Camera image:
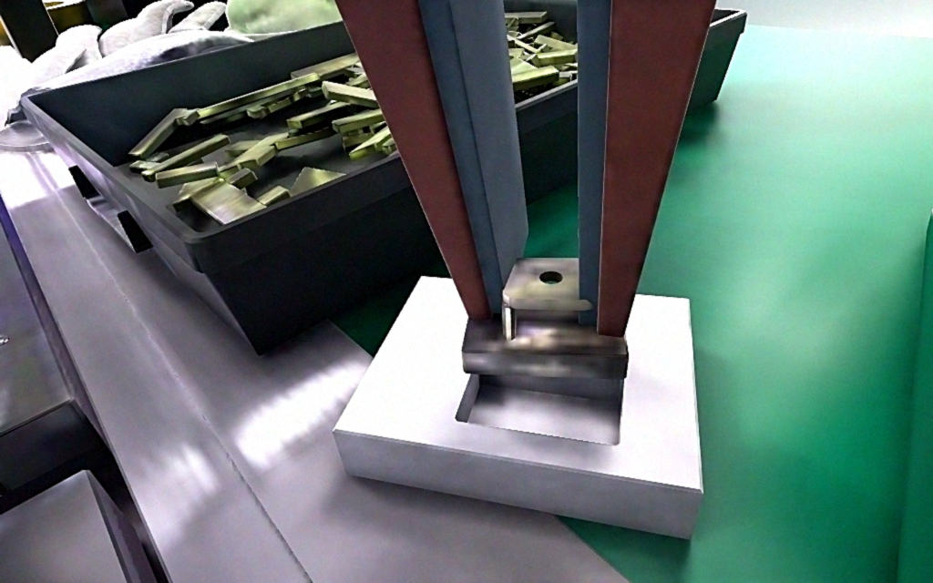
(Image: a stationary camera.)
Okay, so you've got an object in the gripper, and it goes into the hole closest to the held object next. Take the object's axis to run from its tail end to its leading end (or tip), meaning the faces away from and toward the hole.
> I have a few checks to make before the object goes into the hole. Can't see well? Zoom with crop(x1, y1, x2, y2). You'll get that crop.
crop(390, 240, 700, 550)
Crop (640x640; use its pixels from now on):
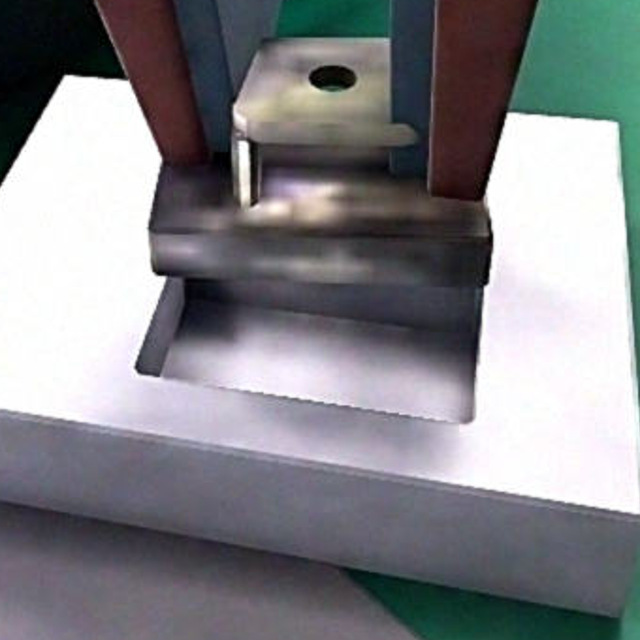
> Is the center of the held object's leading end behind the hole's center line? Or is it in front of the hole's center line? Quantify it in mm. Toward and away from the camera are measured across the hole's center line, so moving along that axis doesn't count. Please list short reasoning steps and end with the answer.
Leading end at (318, 219), hole at (313, 322)
Gap along the axis ≈ 10.4 mm
Pushed straight in, it lands at (318, 305)
Its miss has a component of 17.1 px away from the viewer
Scale that way ≈ 8.15 px/mm
Offset = 17.1 / 8.15 = 2.1 mm
Answer: 2.1 mm behind
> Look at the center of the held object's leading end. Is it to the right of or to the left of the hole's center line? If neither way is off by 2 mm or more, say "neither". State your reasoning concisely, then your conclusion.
Leading end at (318, 219), hole at (313, 322)
Gap along the axis ≈ 10.4 mm
Pushed straight in, it lands at (318, 305)
Its miss has a component of 5.3 px to the right
Scale that way ≈ 11.29 px/mm
Offset = 5.3 / 11.29 = 0.5 mm
Answer: neither
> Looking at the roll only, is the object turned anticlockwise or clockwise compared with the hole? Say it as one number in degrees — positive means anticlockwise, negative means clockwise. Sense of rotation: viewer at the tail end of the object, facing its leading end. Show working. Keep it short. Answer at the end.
Across its leading end, its midline runs from (162, 214) to (479, 224)
Matched to the hole, that would run from (166, 201) to (480, 238)
So it's rolled about 8° anticlockwise
Answer: +8
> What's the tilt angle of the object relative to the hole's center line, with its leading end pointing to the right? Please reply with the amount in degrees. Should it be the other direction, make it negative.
-1
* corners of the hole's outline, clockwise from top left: (180, 239), (484, 275), (475, 425), (131, 373)
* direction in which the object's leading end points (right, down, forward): [0.07, 0.82, 0.57]
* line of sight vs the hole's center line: 44°
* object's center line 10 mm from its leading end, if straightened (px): (317, 125)
